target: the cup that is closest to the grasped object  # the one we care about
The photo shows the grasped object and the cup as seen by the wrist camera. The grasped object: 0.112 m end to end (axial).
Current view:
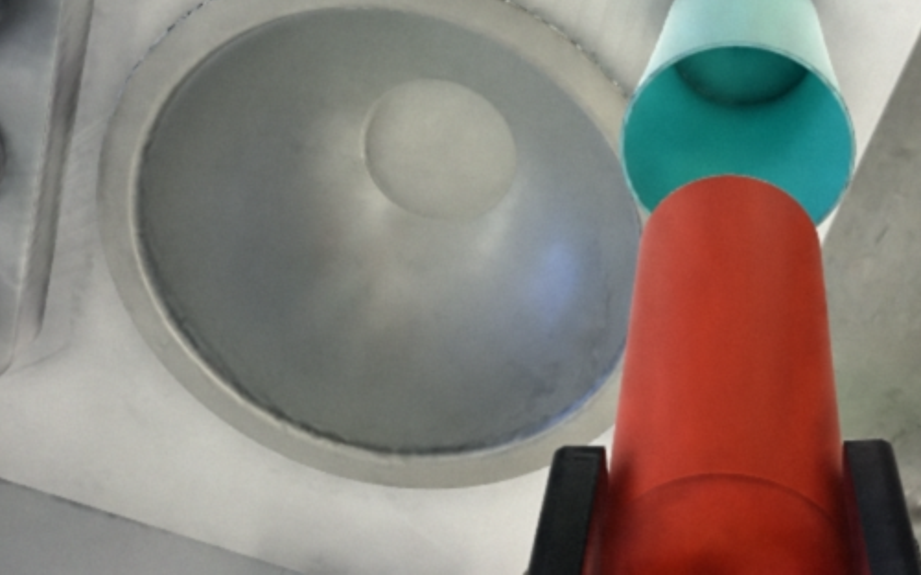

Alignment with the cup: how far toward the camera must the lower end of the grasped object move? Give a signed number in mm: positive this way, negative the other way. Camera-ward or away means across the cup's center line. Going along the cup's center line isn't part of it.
7

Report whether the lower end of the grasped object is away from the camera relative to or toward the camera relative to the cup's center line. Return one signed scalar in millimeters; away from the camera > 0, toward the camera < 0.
7

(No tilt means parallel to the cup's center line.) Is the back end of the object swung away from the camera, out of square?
Yes

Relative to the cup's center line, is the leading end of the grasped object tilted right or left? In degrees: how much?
1° left

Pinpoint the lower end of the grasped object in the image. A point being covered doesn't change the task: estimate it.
(729, 250)

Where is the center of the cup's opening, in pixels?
(736, 151)

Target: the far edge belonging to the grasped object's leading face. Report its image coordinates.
(726, 324)

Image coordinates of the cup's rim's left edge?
(623, 146)

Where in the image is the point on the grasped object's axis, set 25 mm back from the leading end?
(728, 326)

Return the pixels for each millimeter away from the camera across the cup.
4.4

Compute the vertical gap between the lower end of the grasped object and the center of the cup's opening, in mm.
28

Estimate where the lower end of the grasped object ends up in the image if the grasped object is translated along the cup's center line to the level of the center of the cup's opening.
(733, 182)

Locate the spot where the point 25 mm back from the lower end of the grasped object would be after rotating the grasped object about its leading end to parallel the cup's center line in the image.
(726, 322)
